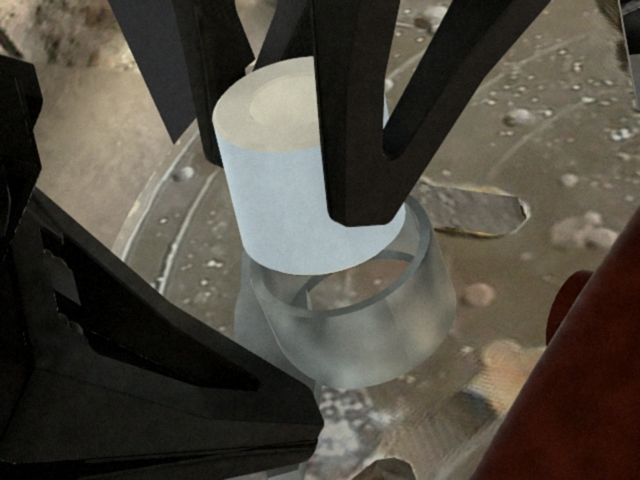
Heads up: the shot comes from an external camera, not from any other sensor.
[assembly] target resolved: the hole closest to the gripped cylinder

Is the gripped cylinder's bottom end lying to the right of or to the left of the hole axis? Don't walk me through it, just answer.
Left
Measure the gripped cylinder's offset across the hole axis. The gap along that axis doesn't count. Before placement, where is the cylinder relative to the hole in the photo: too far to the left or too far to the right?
It's too far to the left.
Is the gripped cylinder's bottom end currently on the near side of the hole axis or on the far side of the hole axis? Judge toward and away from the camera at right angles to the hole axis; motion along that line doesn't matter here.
Far side
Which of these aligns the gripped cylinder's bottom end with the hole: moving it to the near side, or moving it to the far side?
Near side
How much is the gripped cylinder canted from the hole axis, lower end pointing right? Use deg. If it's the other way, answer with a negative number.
-8
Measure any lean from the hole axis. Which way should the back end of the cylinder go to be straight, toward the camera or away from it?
Toward the camera, by 6°.
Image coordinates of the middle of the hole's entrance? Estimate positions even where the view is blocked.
(339, 247)
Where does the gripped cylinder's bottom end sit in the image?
(324, 229)
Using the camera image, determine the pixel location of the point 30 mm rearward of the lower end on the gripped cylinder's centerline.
(298, 107)
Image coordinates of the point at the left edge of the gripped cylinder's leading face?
(244, 250)
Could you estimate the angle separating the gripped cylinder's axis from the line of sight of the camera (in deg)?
55°
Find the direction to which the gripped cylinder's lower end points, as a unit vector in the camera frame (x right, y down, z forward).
[0.17, 0.80, 0.57]
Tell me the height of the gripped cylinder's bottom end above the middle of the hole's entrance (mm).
4.8 mm
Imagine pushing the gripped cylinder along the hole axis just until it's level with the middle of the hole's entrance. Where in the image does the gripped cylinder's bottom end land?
(330, 245)
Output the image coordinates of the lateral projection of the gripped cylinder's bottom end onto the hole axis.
(333, 232)
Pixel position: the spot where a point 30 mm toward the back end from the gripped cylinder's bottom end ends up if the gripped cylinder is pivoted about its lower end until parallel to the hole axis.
(281, 123)
